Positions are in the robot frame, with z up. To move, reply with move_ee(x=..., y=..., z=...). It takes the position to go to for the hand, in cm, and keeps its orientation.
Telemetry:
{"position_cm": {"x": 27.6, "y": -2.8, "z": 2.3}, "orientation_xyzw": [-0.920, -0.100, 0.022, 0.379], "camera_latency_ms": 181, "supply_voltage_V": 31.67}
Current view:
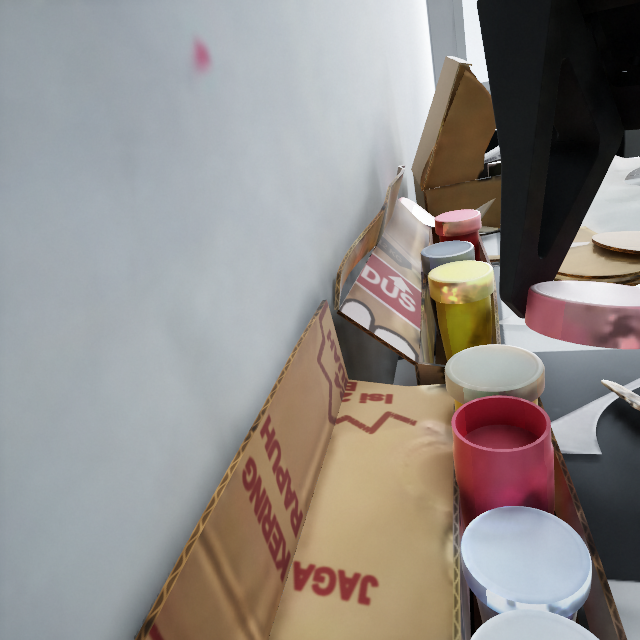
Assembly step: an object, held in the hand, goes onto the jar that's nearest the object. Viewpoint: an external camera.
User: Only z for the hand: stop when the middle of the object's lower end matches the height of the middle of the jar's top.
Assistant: move_ee(x=27.6, y=-2.8, z=-0.2)
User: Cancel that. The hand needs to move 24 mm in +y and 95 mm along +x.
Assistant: move_ee(x=37.1, y=-0.4, z=2.3)
